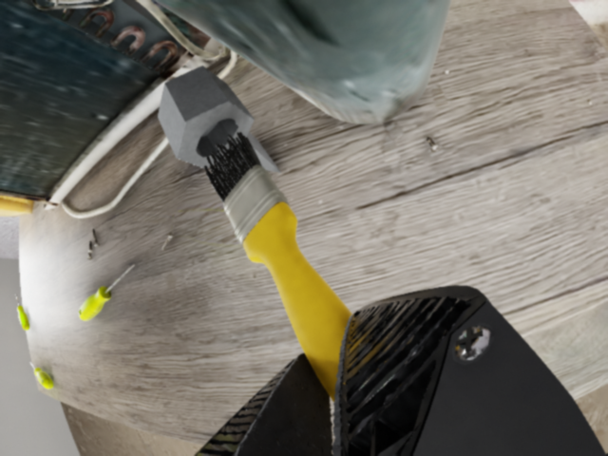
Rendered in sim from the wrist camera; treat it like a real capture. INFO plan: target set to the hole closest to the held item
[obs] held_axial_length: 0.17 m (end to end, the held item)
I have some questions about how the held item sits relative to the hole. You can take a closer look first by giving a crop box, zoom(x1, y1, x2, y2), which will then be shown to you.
zoom(110, 50, 400, 340)
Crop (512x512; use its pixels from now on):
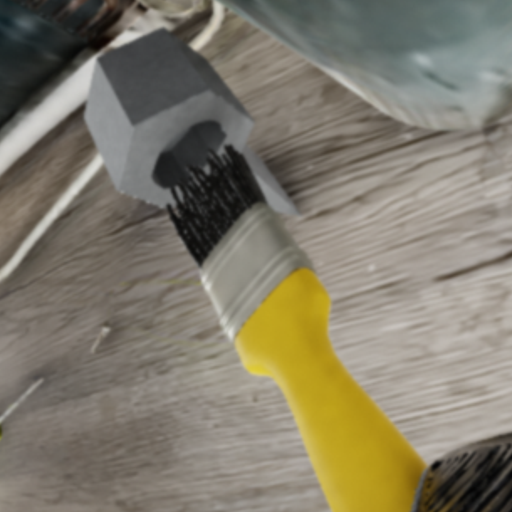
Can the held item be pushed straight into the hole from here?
No. Swing the held item's tail end 2° to the right and 18° further from the camera, pivoting on its leading end. Move the held item 4.7 mm further from the camera. Then guide it straight in.
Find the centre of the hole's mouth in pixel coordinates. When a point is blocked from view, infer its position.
(187,155)
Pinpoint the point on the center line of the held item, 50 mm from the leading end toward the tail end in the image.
(262,290)
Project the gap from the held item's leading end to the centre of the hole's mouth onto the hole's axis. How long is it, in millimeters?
17.8 mm
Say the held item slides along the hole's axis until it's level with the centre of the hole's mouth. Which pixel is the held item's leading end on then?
(181,147)
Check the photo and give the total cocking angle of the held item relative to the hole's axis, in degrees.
18°
